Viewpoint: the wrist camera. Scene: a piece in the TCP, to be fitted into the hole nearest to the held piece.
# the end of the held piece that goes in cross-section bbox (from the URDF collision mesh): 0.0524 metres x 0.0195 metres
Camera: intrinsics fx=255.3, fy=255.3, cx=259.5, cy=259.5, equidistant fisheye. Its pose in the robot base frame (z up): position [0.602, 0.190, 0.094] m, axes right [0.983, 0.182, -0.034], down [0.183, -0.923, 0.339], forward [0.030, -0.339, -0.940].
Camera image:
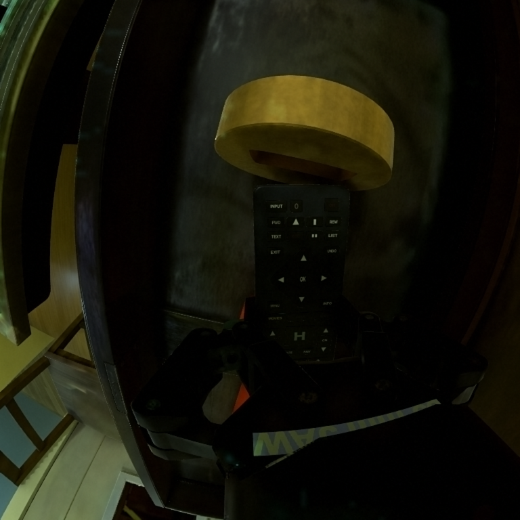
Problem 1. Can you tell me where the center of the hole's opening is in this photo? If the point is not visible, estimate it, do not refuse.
[301, 166]

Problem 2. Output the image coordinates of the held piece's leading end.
[300, 183]

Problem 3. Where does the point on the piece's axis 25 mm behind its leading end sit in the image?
[300, 228]

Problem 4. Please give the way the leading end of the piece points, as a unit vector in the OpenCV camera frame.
[-0.02, -0.96, -0.28]

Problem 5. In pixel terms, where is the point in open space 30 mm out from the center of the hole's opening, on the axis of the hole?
[292, 221]

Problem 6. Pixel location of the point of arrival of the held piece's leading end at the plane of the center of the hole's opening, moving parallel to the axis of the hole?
[302, 171]

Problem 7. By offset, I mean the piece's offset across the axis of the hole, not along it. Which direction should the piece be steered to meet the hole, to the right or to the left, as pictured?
It should be steered to the left.

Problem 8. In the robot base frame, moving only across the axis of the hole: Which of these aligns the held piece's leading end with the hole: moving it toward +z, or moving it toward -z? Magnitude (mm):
8.6 mm +z

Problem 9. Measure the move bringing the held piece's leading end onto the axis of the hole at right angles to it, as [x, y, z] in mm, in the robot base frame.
[-2.1, 2.4, 8.6]

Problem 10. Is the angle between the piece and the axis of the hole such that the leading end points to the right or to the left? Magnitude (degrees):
10 degrees left

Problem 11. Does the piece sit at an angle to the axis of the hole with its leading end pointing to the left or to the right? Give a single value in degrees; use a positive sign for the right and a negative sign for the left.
-10

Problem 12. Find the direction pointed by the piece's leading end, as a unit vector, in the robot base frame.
[-0.20, 0.98, -0.06]

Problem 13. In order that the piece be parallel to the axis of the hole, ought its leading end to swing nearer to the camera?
No

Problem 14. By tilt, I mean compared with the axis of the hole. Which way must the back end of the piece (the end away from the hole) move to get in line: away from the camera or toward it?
Toward it

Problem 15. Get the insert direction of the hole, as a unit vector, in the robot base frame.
[0.00, 0.96, -0.27]

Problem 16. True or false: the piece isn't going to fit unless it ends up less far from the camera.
True

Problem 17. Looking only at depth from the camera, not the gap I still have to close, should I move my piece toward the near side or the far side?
Toward the near side.
